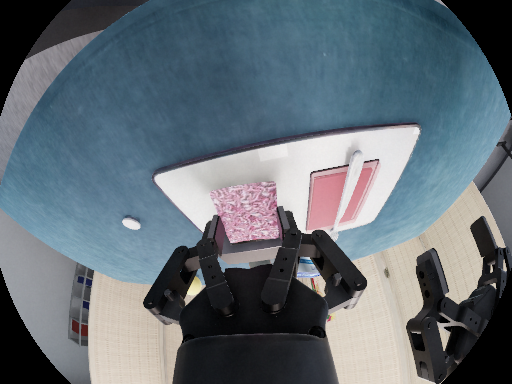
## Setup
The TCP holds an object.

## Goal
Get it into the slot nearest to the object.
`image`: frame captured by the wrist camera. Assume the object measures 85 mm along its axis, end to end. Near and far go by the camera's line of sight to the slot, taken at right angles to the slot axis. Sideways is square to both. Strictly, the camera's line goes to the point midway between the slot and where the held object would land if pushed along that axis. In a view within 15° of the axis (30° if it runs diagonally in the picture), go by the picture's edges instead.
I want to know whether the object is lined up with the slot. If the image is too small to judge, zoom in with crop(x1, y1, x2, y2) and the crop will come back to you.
crop(200, 160, 310, 270)
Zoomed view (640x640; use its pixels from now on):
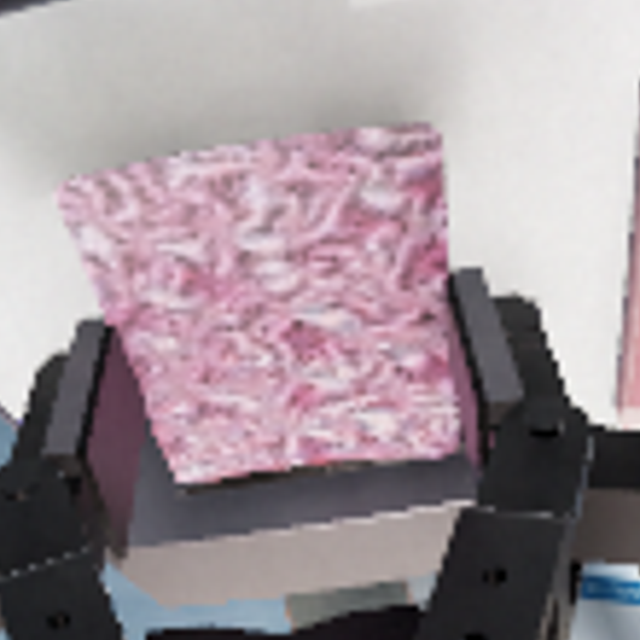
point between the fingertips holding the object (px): [287, 350]
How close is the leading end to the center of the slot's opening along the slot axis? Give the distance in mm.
Hard to tell at this size: about 3 to 26 mm. A closer look would help.
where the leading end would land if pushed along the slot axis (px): [327, 484]
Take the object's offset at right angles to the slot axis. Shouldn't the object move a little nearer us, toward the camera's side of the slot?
No
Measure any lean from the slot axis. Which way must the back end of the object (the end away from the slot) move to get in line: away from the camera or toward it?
Toward it
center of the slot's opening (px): [317, 464]
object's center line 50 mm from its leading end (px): [279, 309]
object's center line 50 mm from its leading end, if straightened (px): [252, 349]
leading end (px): [317, 467]
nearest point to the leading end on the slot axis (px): [307, 446]
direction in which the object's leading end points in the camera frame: [0.11, 0.71, 0.70]
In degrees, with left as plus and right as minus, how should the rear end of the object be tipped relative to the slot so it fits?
+8°
